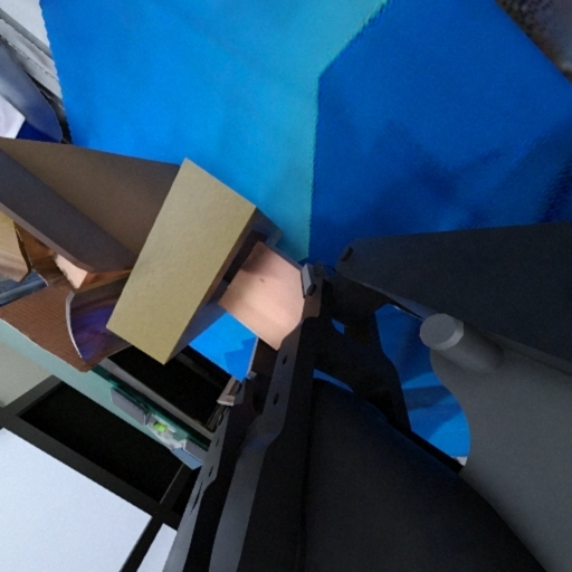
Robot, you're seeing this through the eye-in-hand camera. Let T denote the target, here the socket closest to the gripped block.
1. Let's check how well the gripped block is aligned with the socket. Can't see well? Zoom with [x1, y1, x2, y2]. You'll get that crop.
[160, 210, 300, 350]
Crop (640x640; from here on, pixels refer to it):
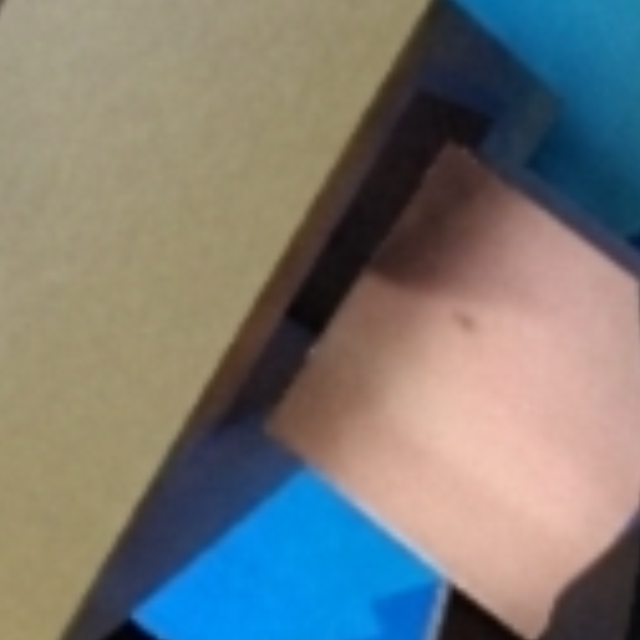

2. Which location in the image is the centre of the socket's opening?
(374,254)

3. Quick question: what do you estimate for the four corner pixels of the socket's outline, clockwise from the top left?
(417,87), (496,118), (348,357), (209,440)

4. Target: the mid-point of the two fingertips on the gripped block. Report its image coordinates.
(610,463)

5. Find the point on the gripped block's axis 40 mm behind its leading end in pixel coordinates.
(608,431)

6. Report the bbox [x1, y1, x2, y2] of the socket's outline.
[209, 87, 496, 440]

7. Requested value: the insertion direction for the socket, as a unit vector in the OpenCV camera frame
[-0.83, -0.56, -0.04]

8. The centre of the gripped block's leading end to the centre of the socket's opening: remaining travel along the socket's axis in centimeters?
0.5 cm

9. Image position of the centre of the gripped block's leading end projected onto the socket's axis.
(403,274)

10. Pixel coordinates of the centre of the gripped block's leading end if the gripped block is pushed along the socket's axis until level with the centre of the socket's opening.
(386,264)

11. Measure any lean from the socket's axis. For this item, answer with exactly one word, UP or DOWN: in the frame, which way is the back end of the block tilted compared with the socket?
DOWN

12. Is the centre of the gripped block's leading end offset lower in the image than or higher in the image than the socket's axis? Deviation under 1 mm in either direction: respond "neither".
neither

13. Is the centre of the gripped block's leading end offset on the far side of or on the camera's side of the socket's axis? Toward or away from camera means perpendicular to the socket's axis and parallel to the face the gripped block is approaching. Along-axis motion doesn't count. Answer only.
Far side

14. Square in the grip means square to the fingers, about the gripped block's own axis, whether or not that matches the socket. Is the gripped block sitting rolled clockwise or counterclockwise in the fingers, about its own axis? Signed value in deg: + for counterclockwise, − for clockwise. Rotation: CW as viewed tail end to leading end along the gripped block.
-10.2

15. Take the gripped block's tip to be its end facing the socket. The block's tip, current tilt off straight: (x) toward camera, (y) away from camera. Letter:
y

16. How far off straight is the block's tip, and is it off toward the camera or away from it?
5.5°, away from the camera
